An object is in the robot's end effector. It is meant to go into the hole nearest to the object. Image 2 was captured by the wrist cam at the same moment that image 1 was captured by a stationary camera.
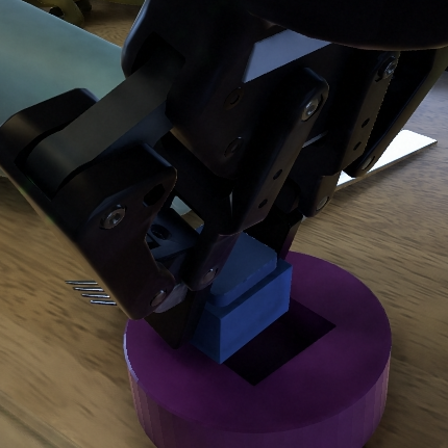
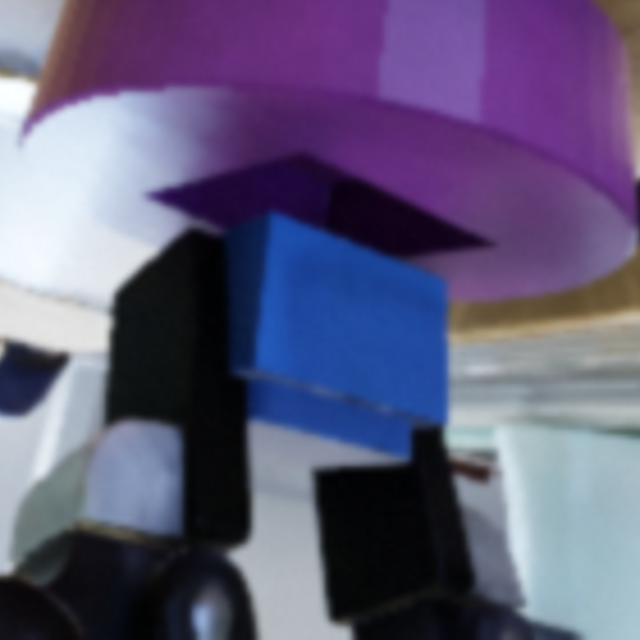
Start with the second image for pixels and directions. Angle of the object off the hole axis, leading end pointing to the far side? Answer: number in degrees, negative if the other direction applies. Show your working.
If it were straight, the object would be seen about 77° from end-on
It's seen about 72° from end-on
Its back end leans 77 - 72 = 5° to the near side, so its leading end points to the far side
So: +5
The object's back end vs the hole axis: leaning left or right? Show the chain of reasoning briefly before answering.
Leading end at (293, 269)
20 mm back along its center line: (280, 416)
If it were straight, that would be at (272, 416)
The difference has a component of 8.1 px right
At about 7.35 px/mm, that's 8.1 / 7.35 = 1.1 mm
Its back end leans asin(1.1 / 20) = 3° that way, so its leading end points left
So: right
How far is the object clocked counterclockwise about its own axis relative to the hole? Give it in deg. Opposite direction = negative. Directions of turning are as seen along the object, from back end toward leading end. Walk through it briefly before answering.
Across its leading end, its midline runs from (204, 238) to (374, 298)
Matched to the hole, that would run from (209, 236) to (368, 299)
So it's rolled about 5° counterclockwise
So: +5
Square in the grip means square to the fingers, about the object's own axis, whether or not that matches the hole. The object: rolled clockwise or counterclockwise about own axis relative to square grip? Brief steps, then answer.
Across its leading end, its midline runs from (204, 238) to (374, 298)
Square in the fingers, that would run from (207, 237) to (372, 299)
So it's rolled about 2° counterclockwise
So: counterclockwise
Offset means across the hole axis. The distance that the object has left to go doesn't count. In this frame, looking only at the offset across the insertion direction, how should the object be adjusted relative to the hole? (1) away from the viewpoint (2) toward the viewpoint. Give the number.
2
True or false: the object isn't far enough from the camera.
False
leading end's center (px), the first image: (217, 310)
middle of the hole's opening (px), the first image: (254, 326)
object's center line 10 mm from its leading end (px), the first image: (217, 287)
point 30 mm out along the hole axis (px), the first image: (251, 251)
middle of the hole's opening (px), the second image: (312, 219)
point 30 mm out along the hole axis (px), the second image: (279, 460)
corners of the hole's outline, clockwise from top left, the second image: (138, 195), (303, 151), (500, 245), (319, 267)
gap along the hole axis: 4.4 mm
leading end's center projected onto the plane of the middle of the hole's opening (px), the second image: (298, 240)
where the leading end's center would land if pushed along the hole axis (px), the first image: (218, 320)
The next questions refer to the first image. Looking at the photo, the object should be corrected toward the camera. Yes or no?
Yes
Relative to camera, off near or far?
Far
